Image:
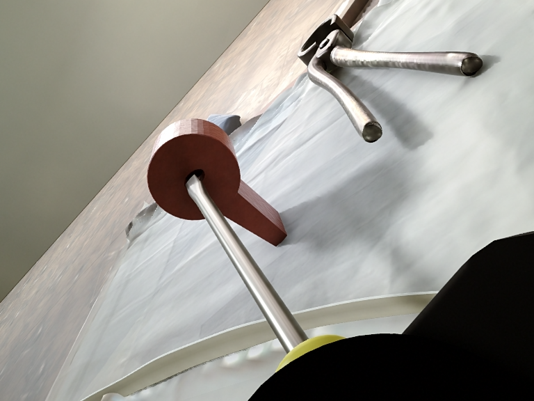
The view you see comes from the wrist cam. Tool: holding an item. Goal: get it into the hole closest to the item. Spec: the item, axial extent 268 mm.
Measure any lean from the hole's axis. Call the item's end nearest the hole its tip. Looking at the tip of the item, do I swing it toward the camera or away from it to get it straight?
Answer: Toward
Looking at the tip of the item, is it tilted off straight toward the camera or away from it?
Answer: Away
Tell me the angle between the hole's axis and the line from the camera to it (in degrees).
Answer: 21 degrees
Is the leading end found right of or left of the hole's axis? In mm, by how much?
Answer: Left, 2 mm
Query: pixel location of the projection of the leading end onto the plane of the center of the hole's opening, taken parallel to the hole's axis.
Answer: (190, 178)
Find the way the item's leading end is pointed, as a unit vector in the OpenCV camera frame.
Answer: [-0.35, -0.36, 0.86]
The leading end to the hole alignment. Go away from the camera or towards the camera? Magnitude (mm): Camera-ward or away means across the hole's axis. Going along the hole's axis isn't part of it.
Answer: 0 mm
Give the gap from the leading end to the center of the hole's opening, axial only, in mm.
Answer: 2 mm
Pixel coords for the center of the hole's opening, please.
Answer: (194, 179)
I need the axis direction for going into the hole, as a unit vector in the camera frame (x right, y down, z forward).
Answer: [-0.14, -0.40, 0.91]
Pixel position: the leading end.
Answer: (190, 179)
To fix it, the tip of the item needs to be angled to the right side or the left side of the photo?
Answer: It needs to be angled to the right side.
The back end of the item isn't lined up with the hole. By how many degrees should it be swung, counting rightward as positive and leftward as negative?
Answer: -12°
